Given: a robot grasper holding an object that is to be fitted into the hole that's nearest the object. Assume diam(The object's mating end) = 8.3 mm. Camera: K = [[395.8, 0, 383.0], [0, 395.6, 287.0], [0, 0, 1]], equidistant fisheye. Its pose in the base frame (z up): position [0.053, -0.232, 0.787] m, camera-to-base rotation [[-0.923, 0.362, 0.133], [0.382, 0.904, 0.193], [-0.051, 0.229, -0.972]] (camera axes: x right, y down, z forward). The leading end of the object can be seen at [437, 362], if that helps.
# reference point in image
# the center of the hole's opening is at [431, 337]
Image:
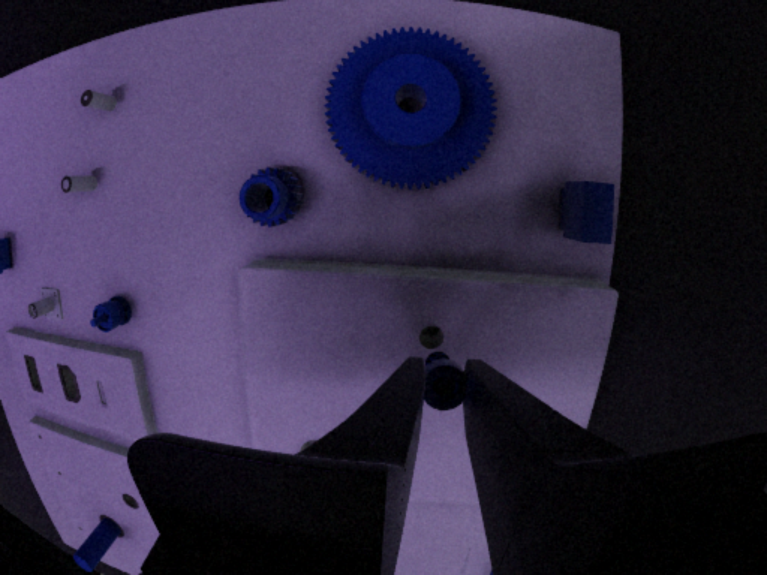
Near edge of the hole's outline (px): [429, 326]
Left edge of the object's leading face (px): [425, 365]
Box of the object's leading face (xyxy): [425, 350, 450, 374]
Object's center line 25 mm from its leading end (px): [442, 385]
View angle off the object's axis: 14 deg
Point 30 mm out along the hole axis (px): [438, 372]
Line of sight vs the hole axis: 21 deg
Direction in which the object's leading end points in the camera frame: [0.08, -0.06, 1.00]
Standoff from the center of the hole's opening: 17 mm
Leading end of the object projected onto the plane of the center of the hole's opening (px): [434, 344]

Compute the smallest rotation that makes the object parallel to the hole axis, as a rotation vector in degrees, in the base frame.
[-10, 2, 0]

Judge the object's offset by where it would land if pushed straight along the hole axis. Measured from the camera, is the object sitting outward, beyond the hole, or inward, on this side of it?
Outward

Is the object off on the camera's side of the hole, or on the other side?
the other side

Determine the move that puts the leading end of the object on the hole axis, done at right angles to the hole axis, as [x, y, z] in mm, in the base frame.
[-0.1, -2.8, 0.0]

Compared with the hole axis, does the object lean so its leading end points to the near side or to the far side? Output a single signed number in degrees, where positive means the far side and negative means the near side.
10

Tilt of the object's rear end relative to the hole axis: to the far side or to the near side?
Near side
